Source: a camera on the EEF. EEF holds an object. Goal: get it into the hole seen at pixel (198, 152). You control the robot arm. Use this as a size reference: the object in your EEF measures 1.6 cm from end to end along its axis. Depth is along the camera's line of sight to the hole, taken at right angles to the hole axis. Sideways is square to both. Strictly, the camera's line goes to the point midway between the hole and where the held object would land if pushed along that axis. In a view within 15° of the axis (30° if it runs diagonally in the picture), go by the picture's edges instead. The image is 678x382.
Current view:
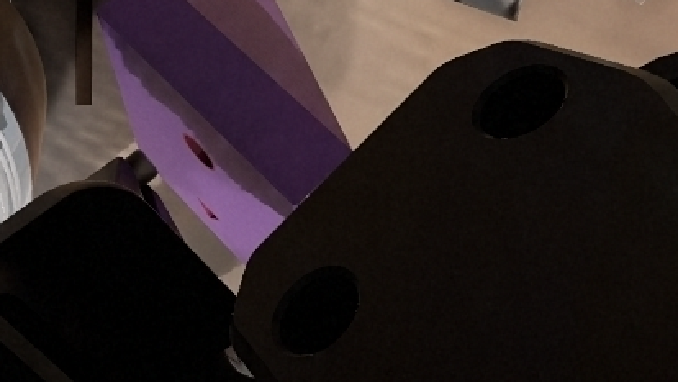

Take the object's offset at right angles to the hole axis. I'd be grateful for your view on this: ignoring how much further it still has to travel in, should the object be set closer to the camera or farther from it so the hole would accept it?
farther

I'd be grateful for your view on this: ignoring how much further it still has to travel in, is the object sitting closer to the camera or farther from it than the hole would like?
closer

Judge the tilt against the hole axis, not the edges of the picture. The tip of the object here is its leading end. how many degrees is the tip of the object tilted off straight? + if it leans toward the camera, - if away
+12°

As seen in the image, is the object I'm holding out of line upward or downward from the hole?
upward

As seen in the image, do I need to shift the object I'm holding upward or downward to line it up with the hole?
downward
